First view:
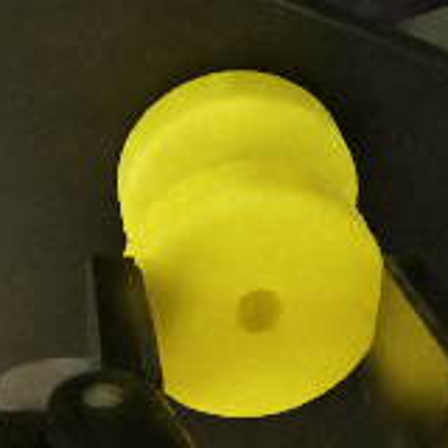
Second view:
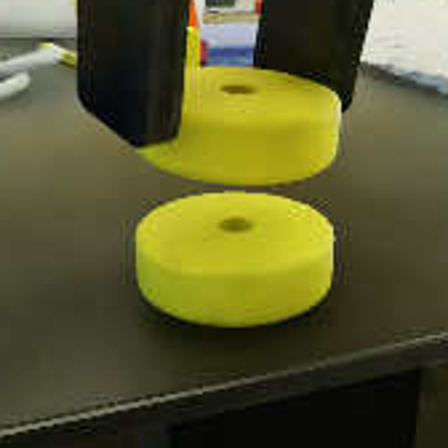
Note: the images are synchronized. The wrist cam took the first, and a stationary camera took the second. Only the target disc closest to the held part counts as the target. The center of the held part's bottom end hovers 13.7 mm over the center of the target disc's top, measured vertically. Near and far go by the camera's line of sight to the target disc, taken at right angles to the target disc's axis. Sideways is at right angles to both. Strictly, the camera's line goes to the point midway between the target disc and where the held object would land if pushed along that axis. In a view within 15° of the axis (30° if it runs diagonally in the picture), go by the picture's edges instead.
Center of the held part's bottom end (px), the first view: x=245, y=271
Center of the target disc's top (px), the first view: x=243, y=207
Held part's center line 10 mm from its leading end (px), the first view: x=258, y=308
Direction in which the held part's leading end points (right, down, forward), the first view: [-0.03, -0.44, 0.90]
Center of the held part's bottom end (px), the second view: x=235, y=147
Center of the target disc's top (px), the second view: x=235, y=224
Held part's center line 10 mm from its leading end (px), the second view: x=238, y=94
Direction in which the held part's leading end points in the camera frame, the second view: [-0.07, 0.92, 0.38]
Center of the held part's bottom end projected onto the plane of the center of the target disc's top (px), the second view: x=235, y=218
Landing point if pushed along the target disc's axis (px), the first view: x=229, y=220
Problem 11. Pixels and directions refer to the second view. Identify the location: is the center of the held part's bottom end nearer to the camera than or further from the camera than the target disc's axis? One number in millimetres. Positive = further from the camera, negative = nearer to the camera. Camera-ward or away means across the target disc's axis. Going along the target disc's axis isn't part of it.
2.9
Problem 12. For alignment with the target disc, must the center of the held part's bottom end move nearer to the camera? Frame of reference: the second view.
Yes
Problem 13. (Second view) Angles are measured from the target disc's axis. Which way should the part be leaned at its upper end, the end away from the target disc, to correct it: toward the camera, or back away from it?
Back away from it
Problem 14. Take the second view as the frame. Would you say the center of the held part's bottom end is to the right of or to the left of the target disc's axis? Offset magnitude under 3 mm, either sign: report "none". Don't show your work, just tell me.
none
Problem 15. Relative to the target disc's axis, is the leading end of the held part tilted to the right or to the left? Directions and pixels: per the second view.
Left
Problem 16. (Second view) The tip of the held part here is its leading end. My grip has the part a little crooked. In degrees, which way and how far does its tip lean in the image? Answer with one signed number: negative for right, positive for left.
3°
